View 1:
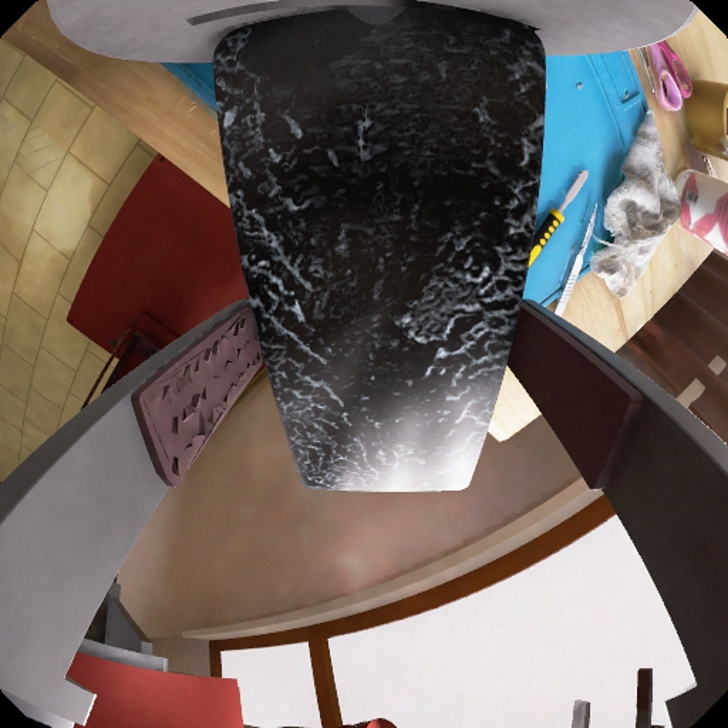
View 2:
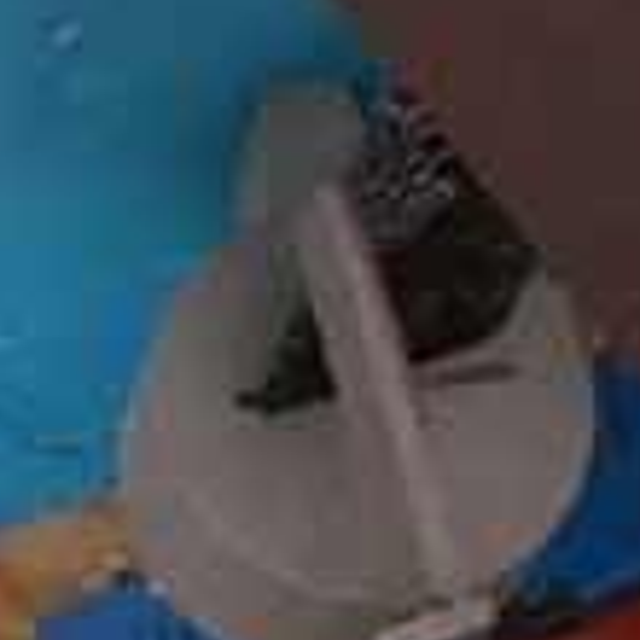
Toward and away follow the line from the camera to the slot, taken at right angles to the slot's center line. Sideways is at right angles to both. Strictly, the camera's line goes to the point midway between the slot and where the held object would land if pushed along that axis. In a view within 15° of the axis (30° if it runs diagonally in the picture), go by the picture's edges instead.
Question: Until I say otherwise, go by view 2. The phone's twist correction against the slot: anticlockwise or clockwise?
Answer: The twist correction is clockwise.
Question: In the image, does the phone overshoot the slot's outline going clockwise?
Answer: No.
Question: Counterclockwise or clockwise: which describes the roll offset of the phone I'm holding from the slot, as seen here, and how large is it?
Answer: Counterclockwise, 13°.
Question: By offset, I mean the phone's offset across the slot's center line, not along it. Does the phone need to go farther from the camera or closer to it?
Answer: Closer to the camera, by 1.5 mm.
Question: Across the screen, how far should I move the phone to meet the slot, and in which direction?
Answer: 1.3 mm to the right
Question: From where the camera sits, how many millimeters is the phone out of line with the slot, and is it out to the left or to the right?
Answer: 1.3 mm, to the left
